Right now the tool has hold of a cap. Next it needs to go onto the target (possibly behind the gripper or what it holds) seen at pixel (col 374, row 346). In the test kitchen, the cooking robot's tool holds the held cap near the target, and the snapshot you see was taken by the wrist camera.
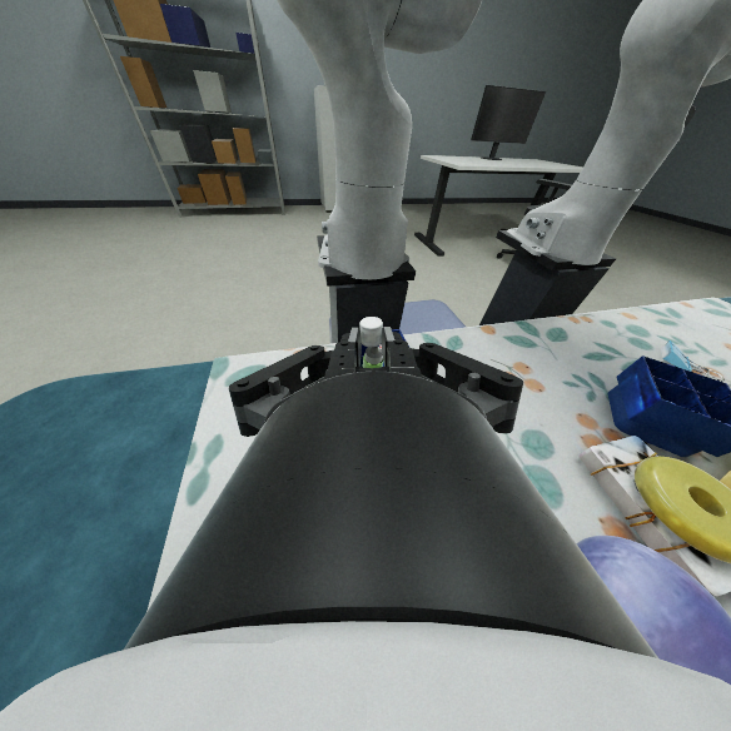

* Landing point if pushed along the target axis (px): (371,344)
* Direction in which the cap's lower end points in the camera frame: [0.04, 0.82, 0.57]
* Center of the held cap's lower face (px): (371,341)
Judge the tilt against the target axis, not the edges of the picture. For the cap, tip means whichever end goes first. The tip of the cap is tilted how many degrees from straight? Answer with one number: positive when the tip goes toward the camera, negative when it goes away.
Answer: +7.6°
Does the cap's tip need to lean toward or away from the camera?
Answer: It needs to lean away from the camera.
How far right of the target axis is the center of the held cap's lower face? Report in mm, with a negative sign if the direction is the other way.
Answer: -3.3
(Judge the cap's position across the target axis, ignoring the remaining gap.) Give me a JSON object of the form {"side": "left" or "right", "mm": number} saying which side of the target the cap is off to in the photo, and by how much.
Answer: {"side": "left", "mm": 3.3}
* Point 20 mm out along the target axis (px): (377,328)
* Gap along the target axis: 4.3 mm
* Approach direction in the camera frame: [-0.05, 0.73, 0.68]
